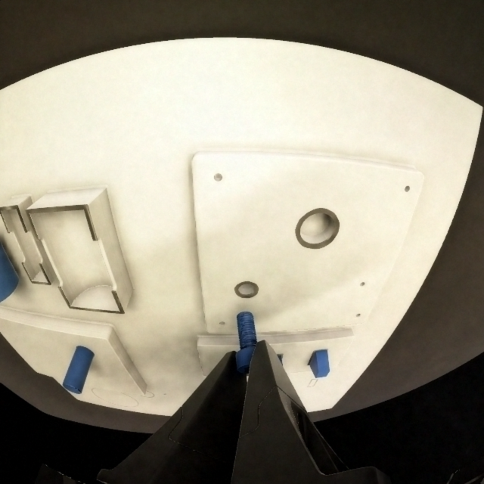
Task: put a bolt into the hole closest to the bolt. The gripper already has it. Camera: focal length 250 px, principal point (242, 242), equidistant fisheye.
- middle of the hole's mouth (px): (246, 290)
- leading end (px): (244, 315)
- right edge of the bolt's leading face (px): (253, 314)
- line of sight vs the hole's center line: 45°
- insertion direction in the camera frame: [-0.04, -0.55, 0.83]
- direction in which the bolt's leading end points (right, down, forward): [-0.10, -0.65, 0.75]
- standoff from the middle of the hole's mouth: 15.8 mm
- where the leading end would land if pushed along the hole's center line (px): (243, 293)
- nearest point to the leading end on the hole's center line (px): (248, 312)
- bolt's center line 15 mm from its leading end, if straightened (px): (246, 340)

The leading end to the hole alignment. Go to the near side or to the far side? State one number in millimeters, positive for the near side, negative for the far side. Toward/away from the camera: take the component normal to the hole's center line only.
2.5

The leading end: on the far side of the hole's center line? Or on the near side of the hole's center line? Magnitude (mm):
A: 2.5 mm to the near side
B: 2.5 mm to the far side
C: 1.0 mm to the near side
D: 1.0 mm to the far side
B

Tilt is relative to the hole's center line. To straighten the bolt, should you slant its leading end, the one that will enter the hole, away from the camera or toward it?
away

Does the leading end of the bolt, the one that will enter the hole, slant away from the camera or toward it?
toward

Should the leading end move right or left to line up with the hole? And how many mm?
2.0 mm right
